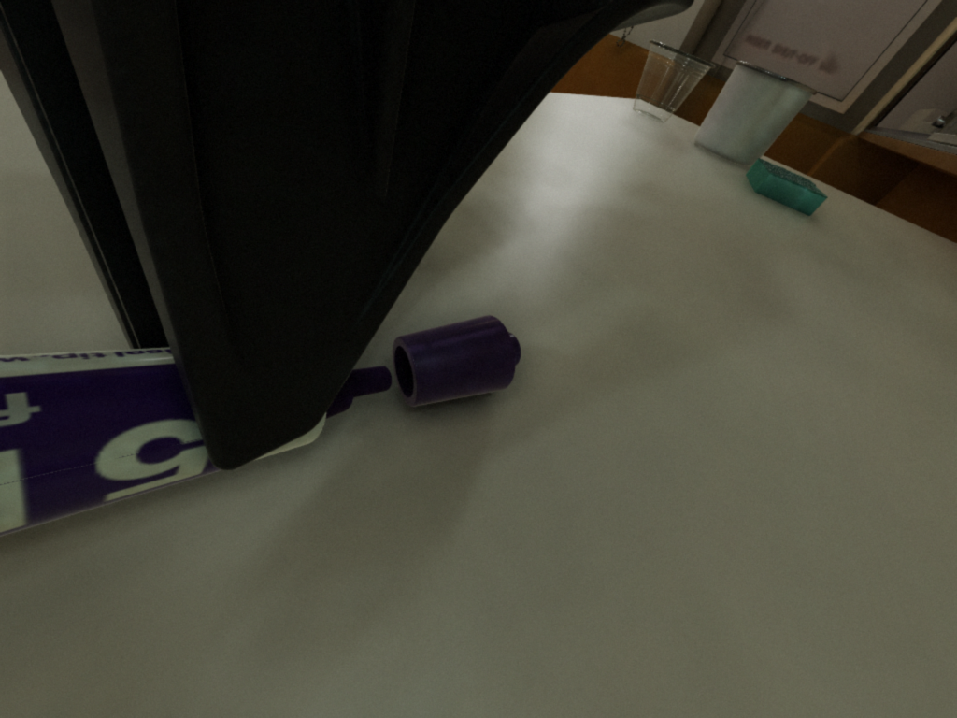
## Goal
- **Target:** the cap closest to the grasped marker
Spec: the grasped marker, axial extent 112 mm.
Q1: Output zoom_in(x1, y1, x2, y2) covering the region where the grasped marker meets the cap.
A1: zoom_in(340, 320, 450, 430)
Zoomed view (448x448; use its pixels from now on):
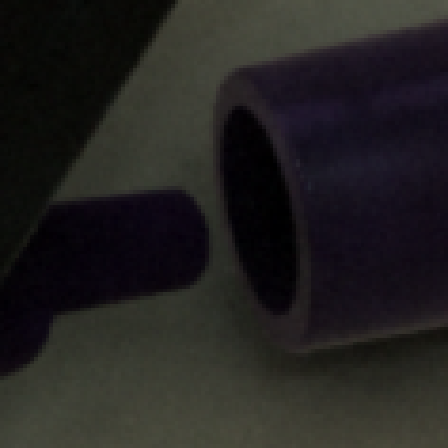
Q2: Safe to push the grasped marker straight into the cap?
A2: Not yet. Swing the grasped marker's tail end 26 degrees to the far side, pivoting on its leading end. Move the grasped marker 2.5 mm to the far side. Then slide it straight in.
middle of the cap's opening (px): (257, 211)
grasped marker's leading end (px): (206, 232)
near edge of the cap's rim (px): (291, 204)
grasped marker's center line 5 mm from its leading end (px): (124, 246)
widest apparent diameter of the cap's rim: 214 px
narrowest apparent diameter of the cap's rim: 64 px
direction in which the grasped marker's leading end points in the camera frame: [0.57, -0.09, 0.82]
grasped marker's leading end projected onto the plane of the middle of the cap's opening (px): (274, 218)
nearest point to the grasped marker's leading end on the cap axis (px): (191, 225)
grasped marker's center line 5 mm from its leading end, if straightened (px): (105, 254)
